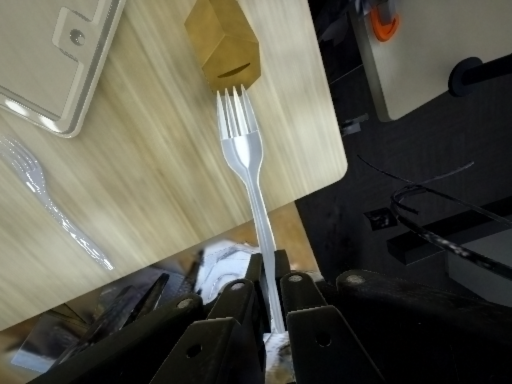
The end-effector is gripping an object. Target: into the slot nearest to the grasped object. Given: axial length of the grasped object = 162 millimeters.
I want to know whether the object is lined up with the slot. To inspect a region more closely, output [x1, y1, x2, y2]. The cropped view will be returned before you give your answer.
[150, 40, 310, 200]
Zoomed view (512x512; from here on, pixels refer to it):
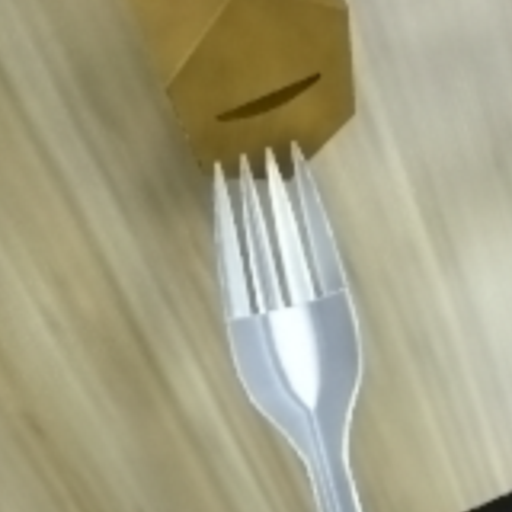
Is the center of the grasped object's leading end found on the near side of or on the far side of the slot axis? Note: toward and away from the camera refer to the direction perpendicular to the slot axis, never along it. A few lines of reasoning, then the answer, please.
Leading end at [254, 150], slot at [269, 102]
Gap along the axis ≈ 4.5 mm
Pushed straight in, it lands at [247, 134]
Its miss has a component of 17.1 px to the far side
Scale that way ≈ 4.28 px/mm
Offset = 17.1 / 4.28 = 4.0 mm
Final answer: far side
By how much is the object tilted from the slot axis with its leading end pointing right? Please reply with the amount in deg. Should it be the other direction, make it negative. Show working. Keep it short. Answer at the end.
Leading end at [254, 150]
50 mm back along its center line: [303, 372]
If it were straight, that would be at [340, 348]
The difference has a component of 45.3 px left
At about 4.99 px/mm, that's 45.3 / 4.99 = 9.1 mm
Its tail end leans asin(9.1 / 50) = 10° that way, so its leading end points right
Final answer: 10
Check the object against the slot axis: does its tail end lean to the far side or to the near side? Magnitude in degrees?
6 degrees to the far side
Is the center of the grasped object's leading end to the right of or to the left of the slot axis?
left
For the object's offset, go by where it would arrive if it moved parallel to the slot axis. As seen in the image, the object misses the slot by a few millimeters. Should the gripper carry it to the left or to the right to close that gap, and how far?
To the right, 7.0 mm
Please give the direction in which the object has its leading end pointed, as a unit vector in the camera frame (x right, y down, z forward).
[-0.22, -0.97, 0.09]
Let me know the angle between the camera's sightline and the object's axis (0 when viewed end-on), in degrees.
51
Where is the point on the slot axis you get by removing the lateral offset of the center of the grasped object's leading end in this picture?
[277, 118]
